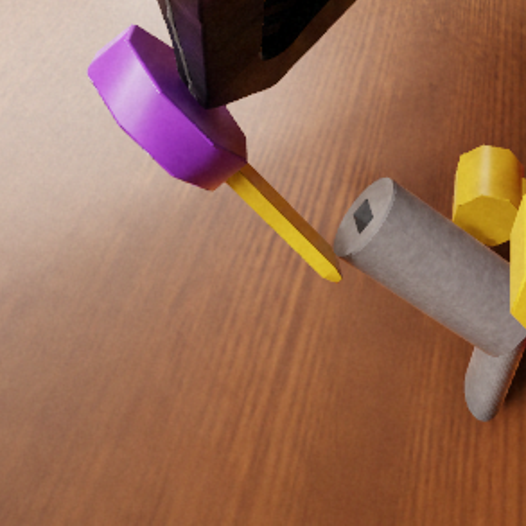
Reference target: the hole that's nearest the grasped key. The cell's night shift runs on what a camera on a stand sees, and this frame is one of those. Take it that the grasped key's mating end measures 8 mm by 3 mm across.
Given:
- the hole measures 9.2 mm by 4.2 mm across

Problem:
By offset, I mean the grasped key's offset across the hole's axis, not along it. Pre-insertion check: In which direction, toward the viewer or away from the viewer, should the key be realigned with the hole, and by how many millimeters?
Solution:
Away from the viewer, 7 mm
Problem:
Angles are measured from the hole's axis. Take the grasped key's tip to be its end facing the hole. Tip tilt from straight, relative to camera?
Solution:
4° away from the camera.
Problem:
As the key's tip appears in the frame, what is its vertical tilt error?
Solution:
Tip tilted down
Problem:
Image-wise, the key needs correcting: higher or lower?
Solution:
Higher
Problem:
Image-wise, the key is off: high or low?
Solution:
Low
